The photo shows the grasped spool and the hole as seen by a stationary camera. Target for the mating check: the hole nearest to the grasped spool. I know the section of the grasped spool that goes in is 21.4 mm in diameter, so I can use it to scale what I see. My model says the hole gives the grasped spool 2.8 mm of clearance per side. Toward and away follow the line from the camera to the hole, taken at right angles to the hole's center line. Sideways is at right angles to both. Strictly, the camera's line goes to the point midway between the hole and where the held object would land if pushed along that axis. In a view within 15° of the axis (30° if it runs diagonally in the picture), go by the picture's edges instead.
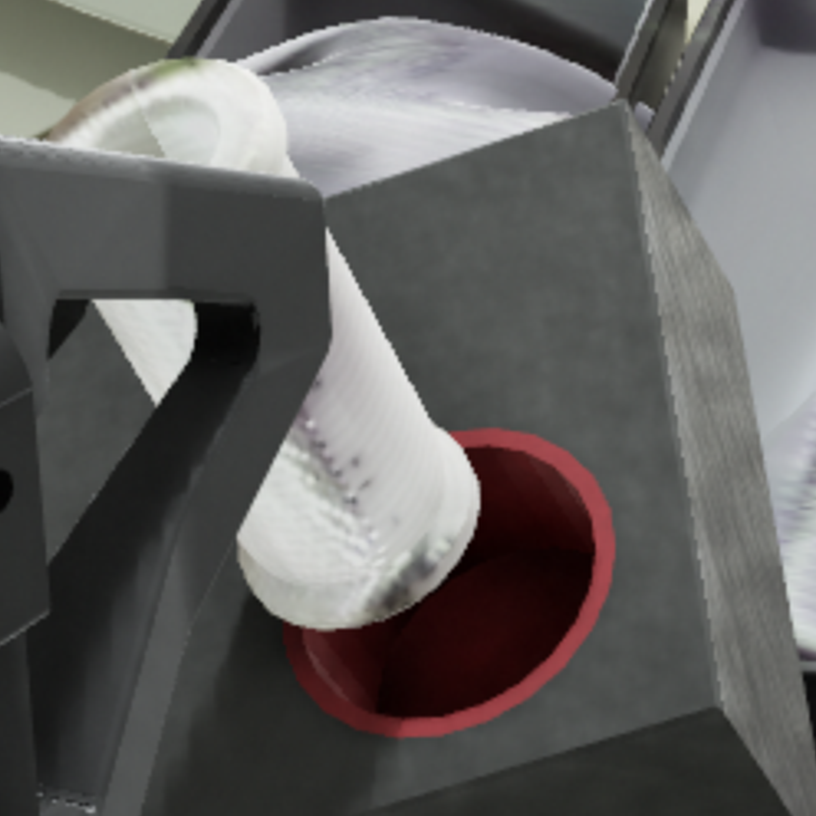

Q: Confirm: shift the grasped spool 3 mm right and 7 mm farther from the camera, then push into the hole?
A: Not yet. That move goes the wrong way. Swing the grasped spool's tail end 4 degrees left and 5 degrees closer to the camera, pivoting on its leading end. Move the grasped spool 3 mm right and 7 mm closer to the camera. Then push it straight in.
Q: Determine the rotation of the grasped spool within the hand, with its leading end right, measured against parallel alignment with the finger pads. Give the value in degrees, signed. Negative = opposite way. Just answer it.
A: 3
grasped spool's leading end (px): (366, 535)
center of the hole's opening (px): (446, 579)
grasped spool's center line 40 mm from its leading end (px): (186, 232)
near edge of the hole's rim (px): (521, 681)
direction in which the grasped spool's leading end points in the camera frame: [0.32, 0.65, 0.69]
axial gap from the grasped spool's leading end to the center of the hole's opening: 3 mm
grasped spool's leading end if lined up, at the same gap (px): (432, 560)
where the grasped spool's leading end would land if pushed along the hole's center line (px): (380, 554)
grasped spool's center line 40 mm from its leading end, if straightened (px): (174, 274)
